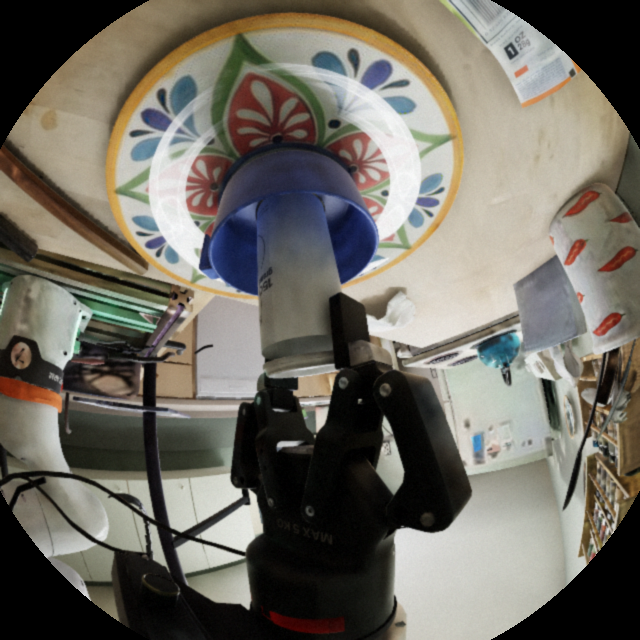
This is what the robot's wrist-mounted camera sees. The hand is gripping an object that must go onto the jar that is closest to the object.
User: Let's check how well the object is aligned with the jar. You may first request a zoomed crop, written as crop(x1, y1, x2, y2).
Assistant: crop(220, 260, 370, 410)
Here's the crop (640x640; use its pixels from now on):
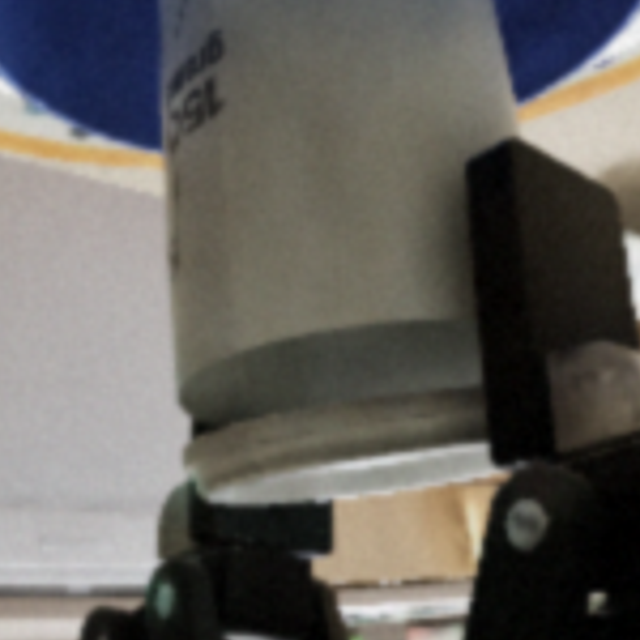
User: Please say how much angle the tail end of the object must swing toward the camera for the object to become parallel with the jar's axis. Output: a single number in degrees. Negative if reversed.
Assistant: 5
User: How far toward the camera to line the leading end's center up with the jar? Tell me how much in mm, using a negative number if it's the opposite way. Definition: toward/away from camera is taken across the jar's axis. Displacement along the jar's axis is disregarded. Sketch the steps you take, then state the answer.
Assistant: Leading end at (383, 429), jar at (373, 387)
Gap along the axis ≈ 5.6 mm
Pushed straight on, it lands at (378, 386)
Its miss has a component of 1.1 px toward the camera
Scale that way ≈ 2.11 px/mm
Offset = 1.1 / 2.11 = 0.5 mm
Answer: -0.5
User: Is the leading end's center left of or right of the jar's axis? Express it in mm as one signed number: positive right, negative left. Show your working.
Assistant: Leading end at (383, 429), jar at (373, 387)
Gap along the axis ≈ 5.6 mm
Pushed straight on, it lands at (378, 386)
Its miss has a component of 4.7 px right
Scale that way ≈ 7.93 px/mm
Offset = 4.7 / 7.93 = 0.6 mm
Answer: 0.6
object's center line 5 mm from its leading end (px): (389, 468)
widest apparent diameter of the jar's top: 392 px
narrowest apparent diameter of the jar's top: 106 px
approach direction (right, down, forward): [-0.14, -0.92, 0.38]
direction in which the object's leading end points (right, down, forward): [-0.15, -0.95, 0.29]
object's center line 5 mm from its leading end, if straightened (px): (389, 468)
